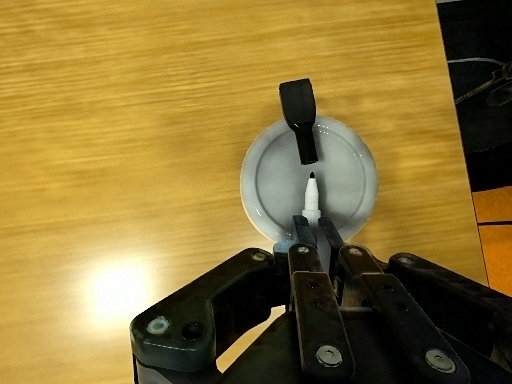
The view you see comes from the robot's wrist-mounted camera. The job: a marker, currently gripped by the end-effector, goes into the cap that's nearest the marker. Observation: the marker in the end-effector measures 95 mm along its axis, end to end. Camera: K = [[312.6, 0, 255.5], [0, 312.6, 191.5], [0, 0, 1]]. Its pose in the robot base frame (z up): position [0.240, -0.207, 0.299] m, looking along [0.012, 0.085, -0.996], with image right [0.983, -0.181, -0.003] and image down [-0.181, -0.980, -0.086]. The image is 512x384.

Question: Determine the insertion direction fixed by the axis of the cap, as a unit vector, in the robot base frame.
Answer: [0.00, 1.00, 0.01]

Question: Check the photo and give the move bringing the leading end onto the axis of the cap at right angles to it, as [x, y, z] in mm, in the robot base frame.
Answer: [0.5, 0.0, -4.7]

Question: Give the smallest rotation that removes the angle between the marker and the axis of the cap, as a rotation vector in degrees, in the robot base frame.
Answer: [-2, 0, 12]

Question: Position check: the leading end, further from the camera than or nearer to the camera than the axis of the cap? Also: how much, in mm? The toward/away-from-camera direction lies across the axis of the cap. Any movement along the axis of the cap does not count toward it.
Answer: Hard to tell from this view: probably between 7.0 mm nearer and 10.0 mm further. I'd look again from closer, or from another side.

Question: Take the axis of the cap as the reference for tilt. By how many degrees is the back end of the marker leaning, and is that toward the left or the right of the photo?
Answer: 12.4°, toward the left.

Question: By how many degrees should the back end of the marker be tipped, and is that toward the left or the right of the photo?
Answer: 12.4°, toward the right.

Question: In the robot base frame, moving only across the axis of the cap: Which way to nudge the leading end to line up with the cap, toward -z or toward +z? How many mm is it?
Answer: Unclear from this view: somewhere between 12.0 mm -z and 2.0 mm -z. A closer look or another angle would help.

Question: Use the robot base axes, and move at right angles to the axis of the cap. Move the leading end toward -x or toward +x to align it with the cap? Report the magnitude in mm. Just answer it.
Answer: +x, 0.5 mm

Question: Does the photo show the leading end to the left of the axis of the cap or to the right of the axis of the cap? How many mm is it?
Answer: right, 0.5 mm

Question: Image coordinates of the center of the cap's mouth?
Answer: [309, 163]

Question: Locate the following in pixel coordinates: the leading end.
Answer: [312, 171]

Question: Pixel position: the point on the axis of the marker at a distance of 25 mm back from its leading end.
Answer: [311, 217]

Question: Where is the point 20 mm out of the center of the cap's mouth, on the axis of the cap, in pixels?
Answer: [316, 198]

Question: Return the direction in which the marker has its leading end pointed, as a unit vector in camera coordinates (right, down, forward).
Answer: [0.03, -1.00, 0.04]

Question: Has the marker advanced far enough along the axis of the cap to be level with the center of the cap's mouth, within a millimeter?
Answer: no

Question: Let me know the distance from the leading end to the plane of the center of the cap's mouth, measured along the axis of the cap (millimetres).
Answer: 5.3 mm

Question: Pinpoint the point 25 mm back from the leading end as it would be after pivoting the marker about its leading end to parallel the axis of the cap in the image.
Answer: [321, 216]

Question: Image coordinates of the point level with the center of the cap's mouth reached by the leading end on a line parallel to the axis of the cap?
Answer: [310, 161]
